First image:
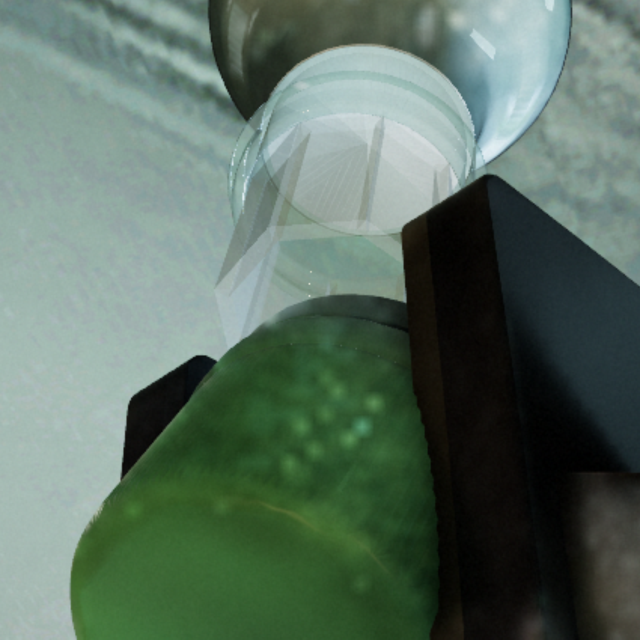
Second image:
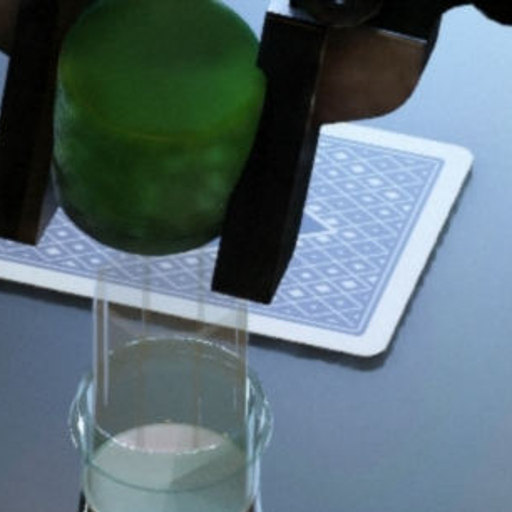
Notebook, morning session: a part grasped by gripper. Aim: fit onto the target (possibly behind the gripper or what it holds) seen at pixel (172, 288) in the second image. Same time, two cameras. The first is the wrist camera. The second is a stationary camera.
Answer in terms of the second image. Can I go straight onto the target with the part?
Not yet. Tilt the part's tail end 4 deg to the left and 15 deg further from the camera, pivoting on its leading end. Shift the part 2.6 mm to the right and 4.1 mm nearer to the camera. Then slide it straight on.
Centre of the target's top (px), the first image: [334, 321]
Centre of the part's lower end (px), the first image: [378, 442]
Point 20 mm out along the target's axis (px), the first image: [304, 486]
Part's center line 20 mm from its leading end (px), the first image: [270, 629]
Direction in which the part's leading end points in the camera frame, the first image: [0.30, -0.39, 0.87]
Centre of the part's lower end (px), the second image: [150, 175]
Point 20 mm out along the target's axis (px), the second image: [172, 162]
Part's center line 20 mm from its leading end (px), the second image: [161, 76]
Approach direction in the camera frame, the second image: [-0.01, 0.76, 0.65]
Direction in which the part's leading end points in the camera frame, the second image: [-0.09, 0.56, 0.82]
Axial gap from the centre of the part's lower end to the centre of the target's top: 14.8 mm
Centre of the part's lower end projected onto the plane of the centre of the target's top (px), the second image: [150, 267]
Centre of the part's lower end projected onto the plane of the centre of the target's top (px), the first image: [392, 326]

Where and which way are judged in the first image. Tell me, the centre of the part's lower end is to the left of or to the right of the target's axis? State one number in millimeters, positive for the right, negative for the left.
4.9

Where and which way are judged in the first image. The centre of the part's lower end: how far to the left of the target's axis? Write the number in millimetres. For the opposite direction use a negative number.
-4.9
